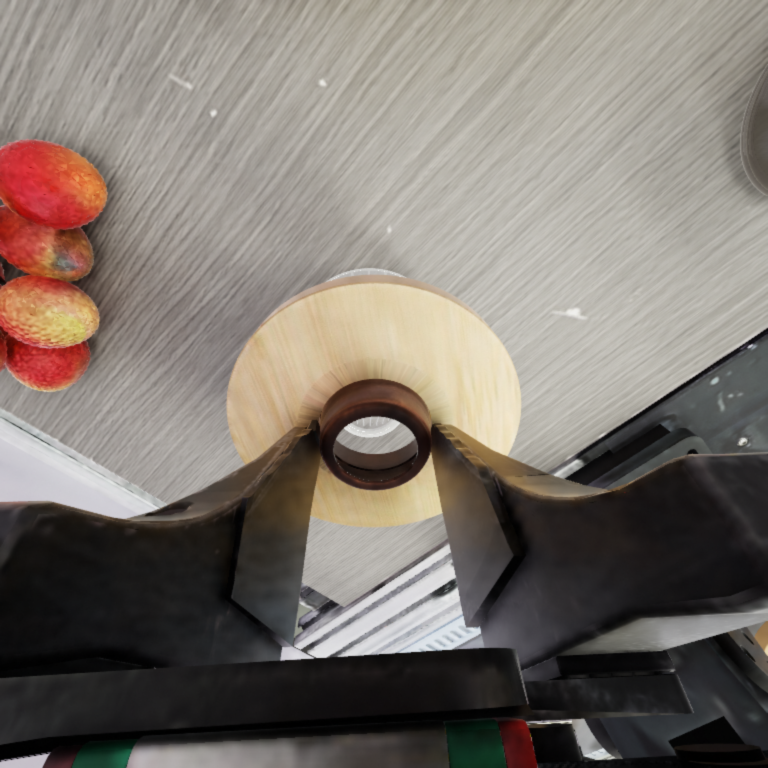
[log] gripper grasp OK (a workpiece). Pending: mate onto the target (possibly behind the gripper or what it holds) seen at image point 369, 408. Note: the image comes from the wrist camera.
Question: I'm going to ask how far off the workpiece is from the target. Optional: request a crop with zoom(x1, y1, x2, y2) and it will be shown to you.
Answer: zoom(150, 200, 520, 570)
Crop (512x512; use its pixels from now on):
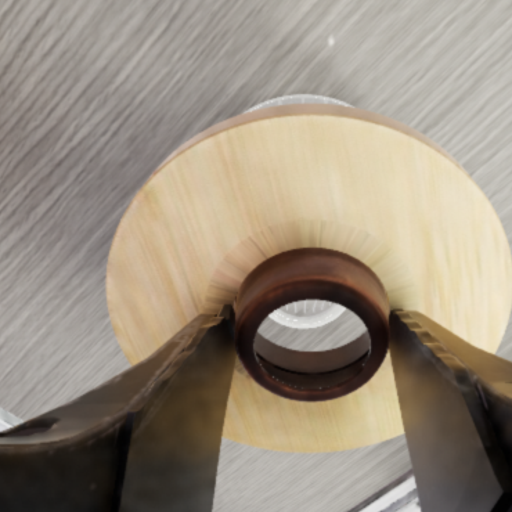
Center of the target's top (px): (303, 287)
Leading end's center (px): (311, 293)
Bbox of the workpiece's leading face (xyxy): [119, 103, 500, 426]
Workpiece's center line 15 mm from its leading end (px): (312, 321)
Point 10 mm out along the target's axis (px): (303, 304)
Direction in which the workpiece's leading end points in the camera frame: [-0.03, -0.48, 0.88]
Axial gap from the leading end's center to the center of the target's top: 4 mm
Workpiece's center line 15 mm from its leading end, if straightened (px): (312, 320)
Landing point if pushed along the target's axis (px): (311, 287)

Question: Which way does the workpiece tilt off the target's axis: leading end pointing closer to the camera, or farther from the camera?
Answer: Closer

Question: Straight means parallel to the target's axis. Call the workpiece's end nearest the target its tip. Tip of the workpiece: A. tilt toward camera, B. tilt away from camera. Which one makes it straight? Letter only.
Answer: B

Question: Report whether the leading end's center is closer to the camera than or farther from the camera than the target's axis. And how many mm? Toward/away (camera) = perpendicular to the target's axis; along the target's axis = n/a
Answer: 0 mm
